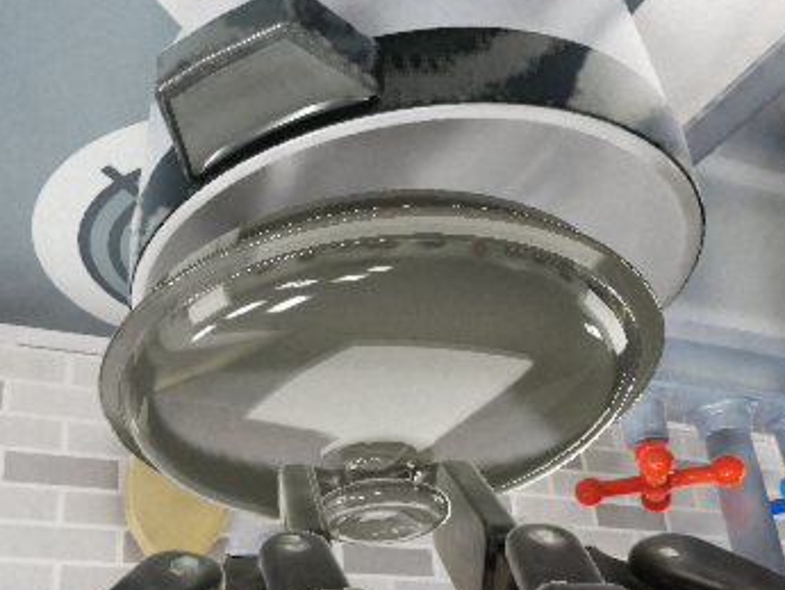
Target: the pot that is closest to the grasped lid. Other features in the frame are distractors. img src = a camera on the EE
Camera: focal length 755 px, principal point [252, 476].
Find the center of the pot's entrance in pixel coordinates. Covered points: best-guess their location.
[399, 318]
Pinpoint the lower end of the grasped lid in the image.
[365, 370]
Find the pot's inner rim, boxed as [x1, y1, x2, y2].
[146, 118, 687, 421]
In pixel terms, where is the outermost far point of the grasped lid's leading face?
[379, 469]
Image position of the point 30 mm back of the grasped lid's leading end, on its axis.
[377, 486]
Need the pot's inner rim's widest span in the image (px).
548 px
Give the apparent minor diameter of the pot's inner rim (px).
288 px
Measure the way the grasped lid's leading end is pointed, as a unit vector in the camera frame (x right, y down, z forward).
[-0.02, -0.91, 0.42]
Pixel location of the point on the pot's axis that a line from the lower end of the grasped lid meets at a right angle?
[403, 356]
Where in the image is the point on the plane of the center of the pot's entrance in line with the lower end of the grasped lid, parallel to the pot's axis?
[362, 333]
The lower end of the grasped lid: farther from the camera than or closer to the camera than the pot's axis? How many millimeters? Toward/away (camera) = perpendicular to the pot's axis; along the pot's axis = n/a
farther, 4.6 mm
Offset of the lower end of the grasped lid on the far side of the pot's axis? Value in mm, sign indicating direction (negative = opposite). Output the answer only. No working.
+4.6
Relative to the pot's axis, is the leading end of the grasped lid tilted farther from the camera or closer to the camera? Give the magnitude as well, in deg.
farther, 5°
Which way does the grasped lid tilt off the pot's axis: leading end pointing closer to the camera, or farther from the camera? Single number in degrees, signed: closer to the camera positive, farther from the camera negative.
-5
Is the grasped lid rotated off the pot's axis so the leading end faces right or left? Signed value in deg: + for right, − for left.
-1
